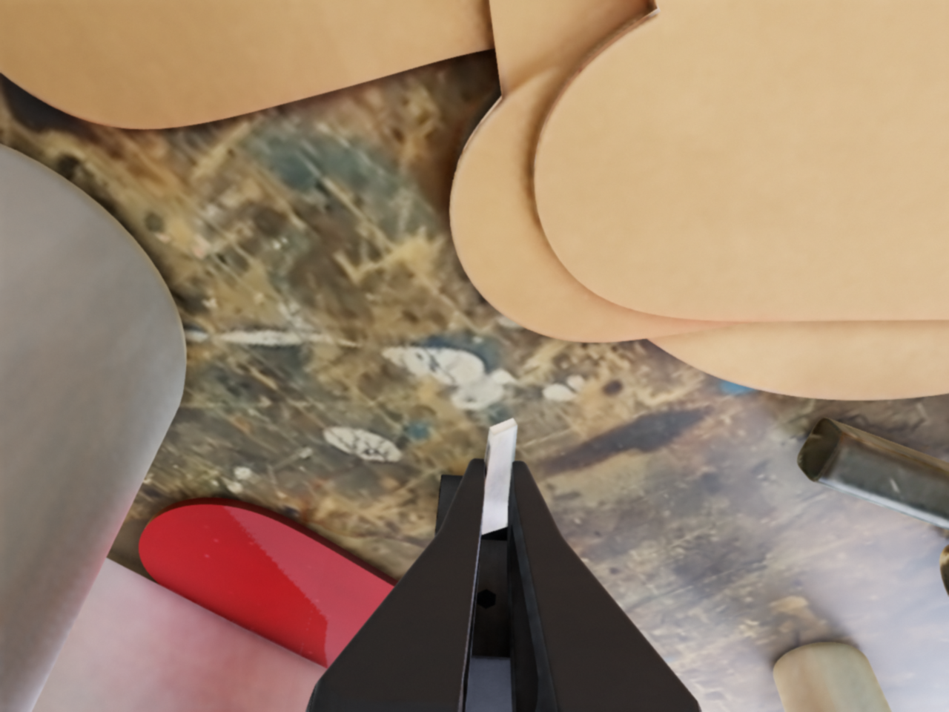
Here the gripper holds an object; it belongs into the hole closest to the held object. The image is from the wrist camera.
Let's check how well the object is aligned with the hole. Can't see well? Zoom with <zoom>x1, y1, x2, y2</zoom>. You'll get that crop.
<zoom>390, 430, 570, 610</zoom>
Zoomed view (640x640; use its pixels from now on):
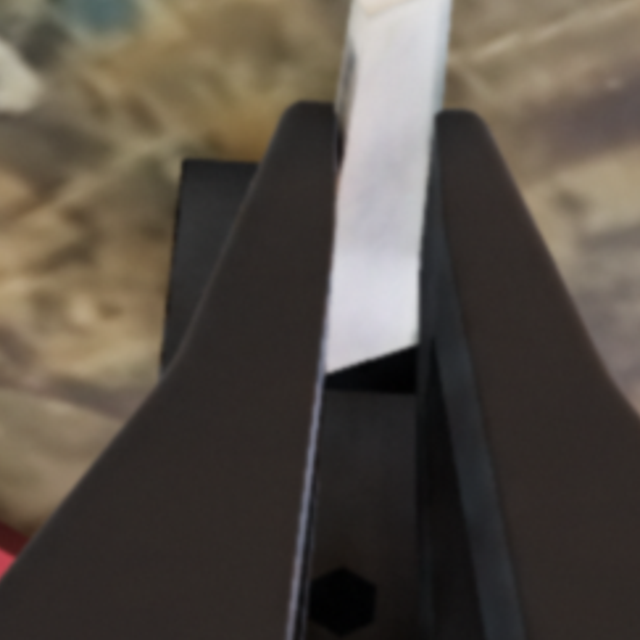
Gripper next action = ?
Twist the object 25 degrees clockwise, as seen from its tail end. Shift the object 2.3 mm to the far side. Then guide it straight in.
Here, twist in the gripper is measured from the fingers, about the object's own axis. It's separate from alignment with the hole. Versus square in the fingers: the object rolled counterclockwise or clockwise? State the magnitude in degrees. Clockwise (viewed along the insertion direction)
24 degrees counterclockwise
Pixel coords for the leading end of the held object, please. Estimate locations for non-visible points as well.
(358, 349)
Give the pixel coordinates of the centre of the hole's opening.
(348, 361)
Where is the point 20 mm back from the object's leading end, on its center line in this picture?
(380, 166)
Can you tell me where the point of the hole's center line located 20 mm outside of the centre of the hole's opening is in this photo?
(364, 176)
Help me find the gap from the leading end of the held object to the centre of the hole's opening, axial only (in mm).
4.3
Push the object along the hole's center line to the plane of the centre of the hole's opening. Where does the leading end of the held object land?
(354, 387)
